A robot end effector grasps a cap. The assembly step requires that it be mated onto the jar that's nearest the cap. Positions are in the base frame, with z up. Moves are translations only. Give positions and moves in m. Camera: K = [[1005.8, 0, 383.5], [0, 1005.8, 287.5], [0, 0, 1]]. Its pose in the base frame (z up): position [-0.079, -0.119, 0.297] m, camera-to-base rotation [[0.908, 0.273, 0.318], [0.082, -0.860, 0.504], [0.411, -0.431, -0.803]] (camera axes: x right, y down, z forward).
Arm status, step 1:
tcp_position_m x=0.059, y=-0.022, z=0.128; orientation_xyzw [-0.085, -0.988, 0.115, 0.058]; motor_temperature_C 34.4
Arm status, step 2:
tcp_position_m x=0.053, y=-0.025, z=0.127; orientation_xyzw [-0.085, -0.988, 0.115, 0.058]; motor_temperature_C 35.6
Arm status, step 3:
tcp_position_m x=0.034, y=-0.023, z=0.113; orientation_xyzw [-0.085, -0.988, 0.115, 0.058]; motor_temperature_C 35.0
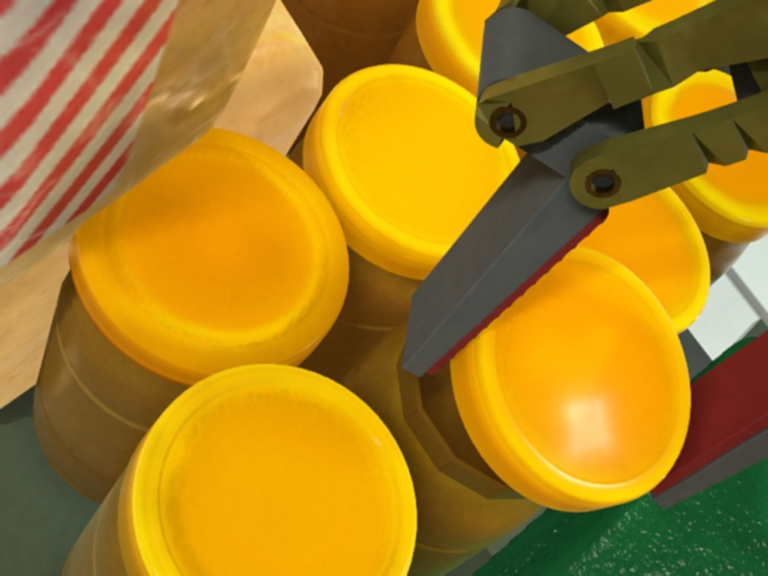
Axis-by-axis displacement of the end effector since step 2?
x=-0.019, y=0.002, z=-0.014
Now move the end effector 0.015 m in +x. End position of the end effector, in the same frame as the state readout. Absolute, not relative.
x=0.049, y=-0.023, z=0.113
